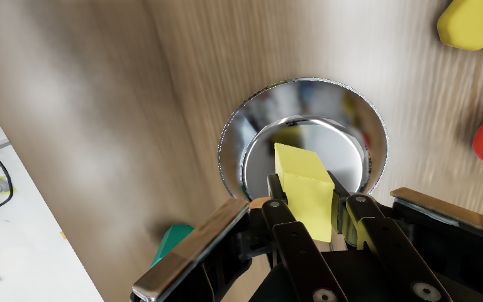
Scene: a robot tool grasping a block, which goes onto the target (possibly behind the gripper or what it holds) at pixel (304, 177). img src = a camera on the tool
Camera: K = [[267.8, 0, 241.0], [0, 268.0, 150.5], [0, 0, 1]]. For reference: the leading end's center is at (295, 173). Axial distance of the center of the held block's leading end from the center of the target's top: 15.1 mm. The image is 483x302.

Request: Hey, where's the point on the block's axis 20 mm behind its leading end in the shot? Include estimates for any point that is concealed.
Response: (301, 189)

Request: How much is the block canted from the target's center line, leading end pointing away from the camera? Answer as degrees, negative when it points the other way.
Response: 1

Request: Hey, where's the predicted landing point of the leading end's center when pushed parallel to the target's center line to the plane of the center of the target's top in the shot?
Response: (292, 162)

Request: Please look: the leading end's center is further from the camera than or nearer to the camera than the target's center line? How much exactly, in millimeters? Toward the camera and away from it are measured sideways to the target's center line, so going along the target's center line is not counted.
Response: 14.5 mm nearer

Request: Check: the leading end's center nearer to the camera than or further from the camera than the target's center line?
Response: Nearer

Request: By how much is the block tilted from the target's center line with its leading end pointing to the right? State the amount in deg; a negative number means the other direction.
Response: -4

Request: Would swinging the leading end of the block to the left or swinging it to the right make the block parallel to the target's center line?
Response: Right

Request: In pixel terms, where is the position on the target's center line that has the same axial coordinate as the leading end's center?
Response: (307, 189)

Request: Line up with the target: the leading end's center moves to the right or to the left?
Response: Right

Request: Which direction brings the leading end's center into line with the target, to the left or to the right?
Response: Right

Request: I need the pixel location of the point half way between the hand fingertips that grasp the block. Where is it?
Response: (299, 186)

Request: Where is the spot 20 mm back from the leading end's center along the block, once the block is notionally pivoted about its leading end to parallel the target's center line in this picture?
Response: (298, 190)

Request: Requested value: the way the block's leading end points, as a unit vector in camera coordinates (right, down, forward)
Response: [0.01, -0.42, 0.91]

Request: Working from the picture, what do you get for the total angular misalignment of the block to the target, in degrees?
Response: 4

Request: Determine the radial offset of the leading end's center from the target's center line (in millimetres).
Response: 15.6
